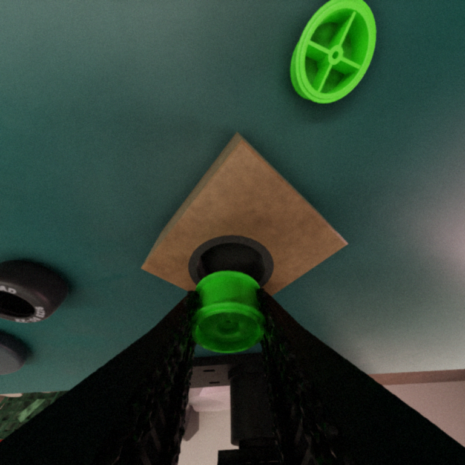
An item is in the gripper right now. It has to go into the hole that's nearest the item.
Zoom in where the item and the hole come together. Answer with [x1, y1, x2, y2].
[110, 170, 290, 350]
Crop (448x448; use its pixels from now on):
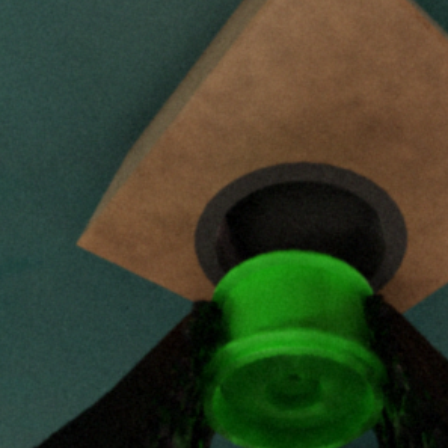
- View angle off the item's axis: 48°
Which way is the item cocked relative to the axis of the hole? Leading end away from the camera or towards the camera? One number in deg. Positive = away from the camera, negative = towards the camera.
+4
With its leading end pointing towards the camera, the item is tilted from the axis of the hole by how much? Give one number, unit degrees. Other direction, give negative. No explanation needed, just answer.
-4
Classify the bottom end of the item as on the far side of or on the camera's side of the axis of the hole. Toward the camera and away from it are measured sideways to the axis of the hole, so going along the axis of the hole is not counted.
Far side
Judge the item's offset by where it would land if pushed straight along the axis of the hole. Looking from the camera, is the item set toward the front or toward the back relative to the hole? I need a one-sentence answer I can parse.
It is set toward the back.
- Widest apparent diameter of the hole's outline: 172 px
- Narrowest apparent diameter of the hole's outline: 124 px
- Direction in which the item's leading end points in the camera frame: [-0.03, -0.49, 0.87]
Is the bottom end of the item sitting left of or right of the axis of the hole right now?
Left
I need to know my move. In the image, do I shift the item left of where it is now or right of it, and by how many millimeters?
Right of it, 1.9 mm
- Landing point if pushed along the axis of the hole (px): [293, 284]
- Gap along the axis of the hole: 6.1 mm
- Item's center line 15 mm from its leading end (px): [293, 370]
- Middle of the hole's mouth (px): [301, 249]
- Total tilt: 4°
